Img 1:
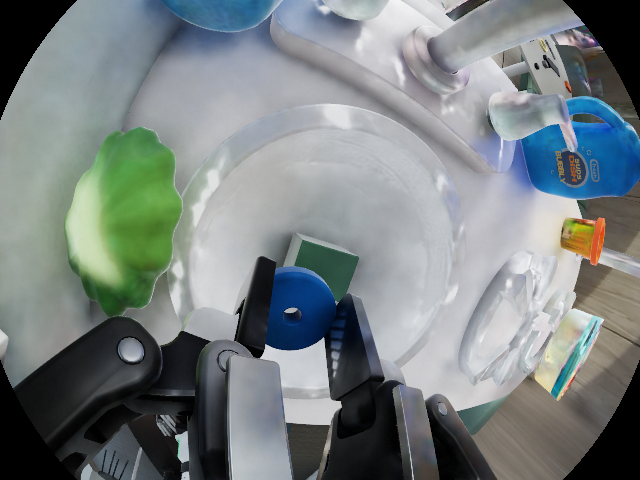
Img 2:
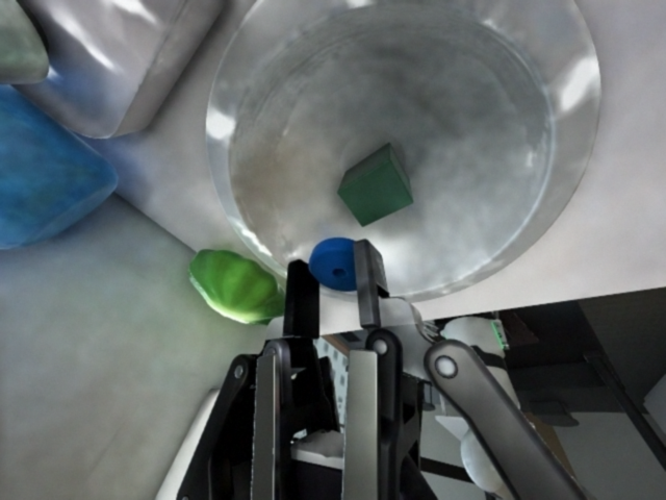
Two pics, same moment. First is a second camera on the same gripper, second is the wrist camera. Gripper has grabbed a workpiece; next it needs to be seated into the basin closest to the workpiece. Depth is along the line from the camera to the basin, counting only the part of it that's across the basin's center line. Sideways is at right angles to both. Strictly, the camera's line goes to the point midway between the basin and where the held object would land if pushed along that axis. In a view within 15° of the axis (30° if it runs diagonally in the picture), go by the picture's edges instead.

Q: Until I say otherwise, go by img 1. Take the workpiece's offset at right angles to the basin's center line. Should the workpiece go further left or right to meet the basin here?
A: right
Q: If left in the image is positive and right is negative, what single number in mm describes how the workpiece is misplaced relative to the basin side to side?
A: +25.3 mm
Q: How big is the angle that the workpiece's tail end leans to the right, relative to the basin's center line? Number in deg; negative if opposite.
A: -1
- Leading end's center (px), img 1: (289, 304)
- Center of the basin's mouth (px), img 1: (342, 283)
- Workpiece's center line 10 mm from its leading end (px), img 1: (292, 316)
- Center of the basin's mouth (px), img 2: (368, 216)
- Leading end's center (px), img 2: (342, 259)
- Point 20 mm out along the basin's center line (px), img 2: (366, 242)
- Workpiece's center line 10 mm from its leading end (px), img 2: (340, 273)
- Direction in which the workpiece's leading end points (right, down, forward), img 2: [0.18, -0.69, 0.70]
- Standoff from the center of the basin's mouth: 9.5 mm
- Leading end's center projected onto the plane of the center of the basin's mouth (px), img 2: (344, 248)
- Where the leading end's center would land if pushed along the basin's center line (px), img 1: (287, 295)
